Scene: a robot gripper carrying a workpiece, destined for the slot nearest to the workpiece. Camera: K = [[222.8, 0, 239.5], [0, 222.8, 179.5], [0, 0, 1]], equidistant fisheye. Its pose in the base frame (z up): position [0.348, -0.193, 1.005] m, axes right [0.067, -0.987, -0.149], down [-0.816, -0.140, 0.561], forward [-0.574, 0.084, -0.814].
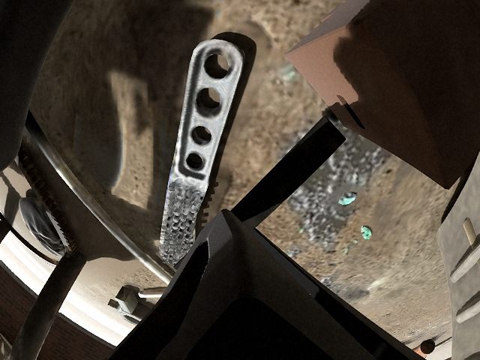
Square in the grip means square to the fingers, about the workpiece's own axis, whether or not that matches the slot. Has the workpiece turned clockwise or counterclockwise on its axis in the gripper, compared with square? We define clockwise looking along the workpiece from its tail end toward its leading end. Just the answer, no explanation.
counterclockwise

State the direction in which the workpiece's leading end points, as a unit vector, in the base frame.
[0.77, -0.58, -0.25]

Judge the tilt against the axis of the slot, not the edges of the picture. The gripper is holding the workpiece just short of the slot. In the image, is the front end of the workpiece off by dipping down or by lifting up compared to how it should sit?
up

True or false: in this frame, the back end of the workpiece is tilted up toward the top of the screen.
False

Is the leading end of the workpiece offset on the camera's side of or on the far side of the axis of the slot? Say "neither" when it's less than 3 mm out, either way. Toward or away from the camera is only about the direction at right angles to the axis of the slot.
neither

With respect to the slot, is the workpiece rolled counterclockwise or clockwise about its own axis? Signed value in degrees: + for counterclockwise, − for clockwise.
13

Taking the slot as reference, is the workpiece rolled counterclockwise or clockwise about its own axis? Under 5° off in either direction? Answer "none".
counterclockwise

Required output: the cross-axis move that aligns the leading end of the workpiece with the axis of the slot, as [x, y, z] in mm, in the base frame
[0.0, 0.1, -0.1]

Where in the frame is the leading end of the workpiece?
(335, 127)

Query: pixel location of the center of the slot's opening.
(351, 112)

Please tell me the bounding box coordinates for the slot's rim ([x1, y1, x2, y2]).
[335, 94, 366, 129]

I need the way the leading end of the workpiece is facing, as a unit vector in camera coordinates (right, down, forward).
[0.66, -0.69, -0.29]

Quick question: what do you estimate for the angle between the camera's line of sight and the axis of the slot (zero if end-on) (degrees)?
75°

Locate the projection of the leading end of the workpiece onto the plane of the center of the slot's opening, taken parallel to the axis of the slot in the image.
(351, 112)
